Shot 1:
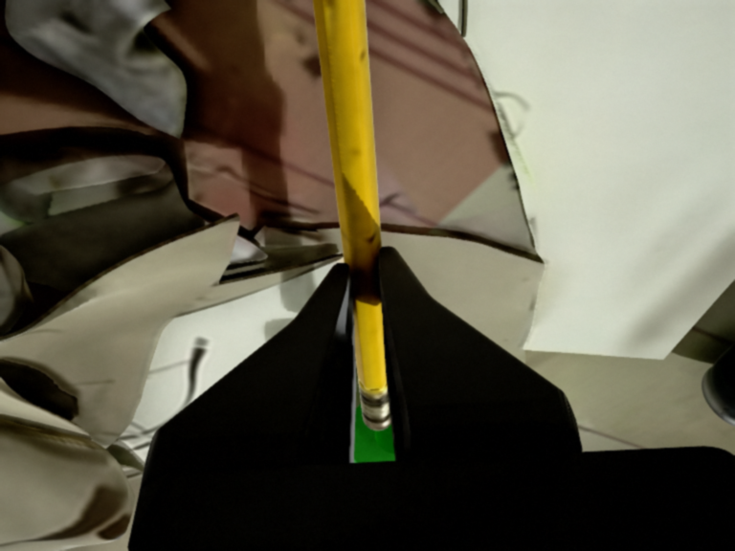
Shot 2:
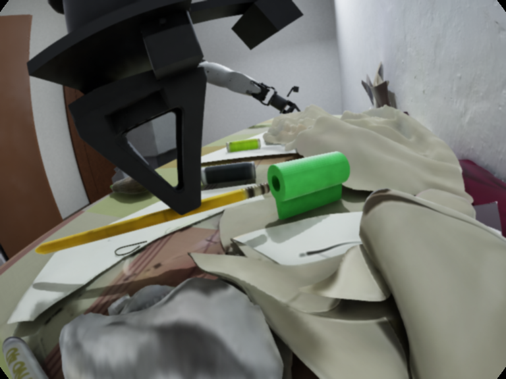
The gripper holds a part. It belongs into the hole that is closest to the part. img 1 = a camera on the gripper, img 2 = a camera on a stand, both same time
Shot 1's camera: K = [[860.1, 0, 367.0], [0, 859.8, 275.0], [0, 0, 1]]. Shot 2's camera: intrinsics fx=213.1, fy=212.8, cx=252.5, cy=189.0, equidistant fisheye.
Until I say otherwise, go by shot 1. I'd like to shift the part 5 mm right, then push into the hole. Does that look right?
Yes. It's already straight, so go ahead.
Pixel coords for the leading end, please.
(378, 418)
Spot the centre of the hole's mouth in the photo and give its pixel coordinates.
(398, 432)
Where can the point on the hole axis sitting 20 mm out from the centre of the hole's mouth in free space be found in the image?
(395, 392)
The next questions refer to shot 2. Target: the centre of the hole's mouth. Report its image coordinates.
(275, 183)
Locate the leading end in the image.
(267, 187)
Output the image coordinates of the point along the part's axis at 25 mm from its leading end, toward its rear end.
(233, 197)
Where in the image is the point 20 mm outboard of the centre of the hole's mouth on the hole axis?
(250, 190)
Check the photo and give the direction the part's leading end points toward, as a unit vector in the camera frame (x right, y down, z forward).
[0.92, -0.25, 0.31]
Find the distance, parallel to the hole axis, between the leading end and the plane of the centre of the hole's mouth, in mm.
9 mm
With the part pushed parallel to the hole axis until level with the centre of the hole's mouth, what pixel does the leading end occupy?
(279, 184)
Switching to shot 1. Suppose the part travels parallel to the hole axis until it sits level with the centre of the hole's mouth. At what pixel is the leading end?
(380, 436)
